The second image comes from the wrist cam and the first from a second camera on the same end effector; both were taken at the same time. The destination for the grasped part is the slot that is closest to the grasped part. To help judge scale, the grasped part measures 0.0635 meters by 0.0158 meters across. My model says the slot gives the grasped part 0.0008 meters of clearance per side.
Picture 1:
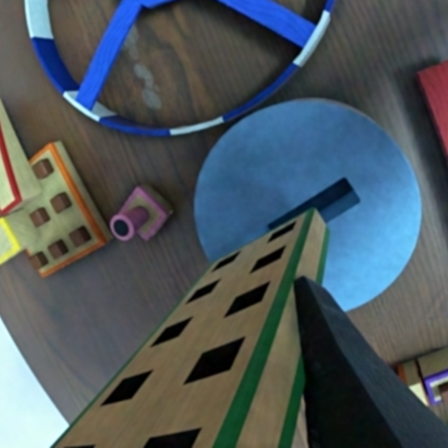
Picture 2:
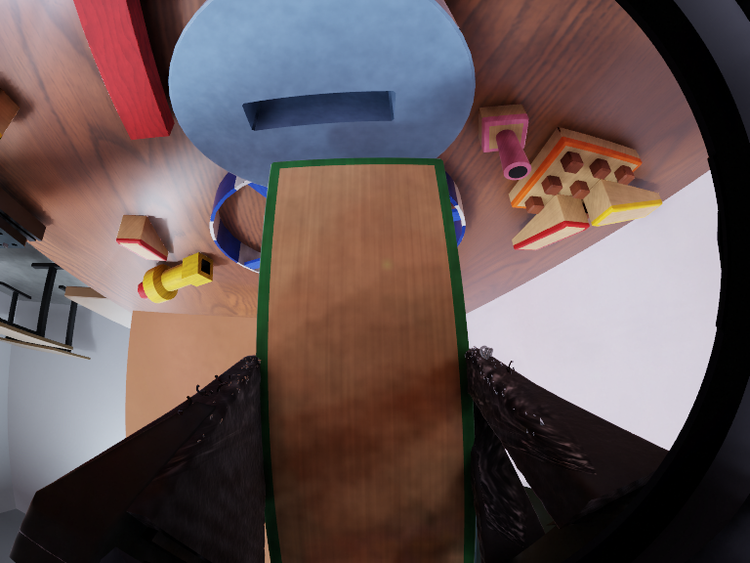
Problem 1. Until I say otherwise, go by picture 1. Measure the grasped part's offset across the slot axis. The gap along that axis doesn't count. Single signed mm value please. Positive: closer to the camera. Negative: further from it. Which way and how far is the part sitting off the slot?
-10.0
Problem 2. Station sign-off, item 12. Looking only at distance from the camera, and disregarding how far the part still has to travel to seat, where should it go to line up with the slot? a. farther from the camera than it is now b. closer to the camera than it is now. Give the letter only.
b
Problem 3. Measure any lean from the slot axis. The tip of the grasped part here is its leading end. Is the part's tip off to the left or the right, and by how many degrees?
The right, 2°
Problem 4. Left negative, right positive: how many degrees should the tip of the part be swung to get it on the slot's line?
-2°
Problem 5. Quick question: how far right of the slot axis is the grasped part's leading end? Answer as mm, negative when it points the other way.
-13.1
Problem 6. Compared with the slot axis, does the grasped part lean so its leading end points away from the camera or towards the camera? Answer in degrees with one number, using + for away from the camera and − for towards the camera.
1
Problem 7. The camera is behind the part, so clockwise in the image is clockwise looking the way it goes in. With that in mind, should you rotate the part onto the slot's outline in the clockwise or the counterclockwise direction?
Rotate it in the counterclockwise direction.
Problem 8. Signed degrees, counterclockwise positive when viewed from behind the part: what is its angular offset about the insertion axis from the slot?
-2
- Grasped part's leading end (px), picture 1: (268, 248)
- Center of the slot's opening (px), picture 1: (305, 219)
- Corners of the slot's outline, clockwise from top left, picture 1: (250, 234), (344, 176), (361, 201), (267, 257)
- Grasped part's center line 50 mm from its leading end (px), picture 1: (243, 294)
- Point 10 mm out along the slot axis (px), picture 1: (303, 225)
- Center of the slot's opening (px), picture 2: (318, 109)
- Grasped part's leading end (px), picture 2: (357, 168)
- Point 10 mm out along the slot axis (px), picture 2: (317, 124)
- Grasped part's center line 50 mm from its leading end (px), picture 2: (360, 297)
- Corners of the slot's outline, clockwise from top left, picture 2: (241, 103), (396, 91), (393, 120), (252, 131)
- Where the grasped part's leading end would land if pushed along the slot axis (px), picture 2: (356, 114)
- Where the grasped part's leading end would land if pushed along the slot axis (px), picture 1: (278, 227)
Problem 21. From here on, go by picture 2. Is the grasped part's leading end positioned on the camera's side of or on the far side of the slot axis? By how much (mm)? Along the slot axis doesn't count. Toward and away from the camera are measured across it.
Far side, 2.3 mm
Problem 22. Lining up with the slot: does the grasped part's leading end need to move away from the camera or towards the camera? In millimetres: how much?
Towards, 2.3 mm
